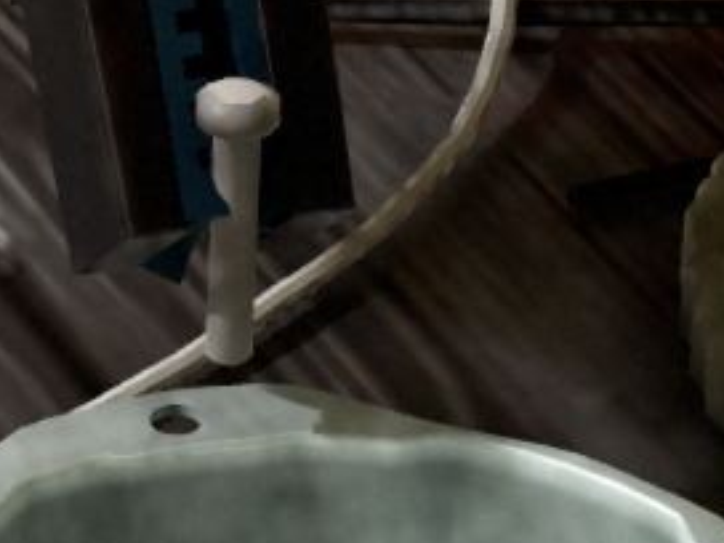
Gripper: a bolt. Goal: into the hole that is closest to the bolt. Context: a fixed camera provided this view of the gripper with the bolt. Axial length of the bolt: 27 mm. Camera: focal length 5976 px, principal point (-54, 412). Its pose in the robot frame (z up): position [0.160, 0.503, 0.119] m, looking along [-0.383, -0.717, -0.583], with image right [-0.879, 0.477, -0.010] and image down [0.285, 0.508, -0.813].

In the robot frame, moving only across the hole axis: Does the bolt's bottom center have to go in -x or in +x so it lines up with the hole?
+x
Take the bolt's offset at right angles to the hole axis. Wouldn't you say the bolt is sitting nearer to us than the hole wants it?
Yes
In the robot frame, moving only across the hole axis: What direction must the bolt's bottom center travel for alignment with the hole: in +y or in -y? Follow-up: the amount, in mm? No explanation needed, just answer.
4 mm -y
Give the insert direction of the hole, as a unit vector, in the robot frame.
[0.00, 0.00, -1.00]
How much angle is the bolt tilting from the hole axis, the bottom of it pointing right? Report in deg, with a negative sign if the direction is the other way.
-1
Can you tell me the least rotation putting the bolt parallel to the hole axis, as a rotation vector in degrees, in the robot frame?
[0, 1, 0]
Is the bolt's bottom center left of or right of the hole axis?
Right
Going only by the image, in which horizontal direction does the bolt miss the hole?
Rightward
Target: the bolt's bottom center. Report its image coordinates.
(228, 356)
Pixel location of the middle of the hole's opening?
(176, 419)
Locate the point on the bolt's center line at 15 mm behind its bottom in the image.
(234, 213)
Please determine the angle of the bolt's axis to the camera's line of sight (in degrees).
55
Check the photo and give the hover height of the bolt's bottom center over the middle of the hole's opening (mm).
8
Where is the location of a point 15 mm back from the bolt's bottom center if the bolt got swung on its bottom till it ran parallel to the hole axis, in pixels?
(231, 213)
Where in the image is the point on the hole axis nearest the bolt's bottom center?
(177, 344)
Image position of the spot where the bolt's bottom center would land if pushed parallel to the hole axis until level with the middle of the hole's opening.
(227, 431)
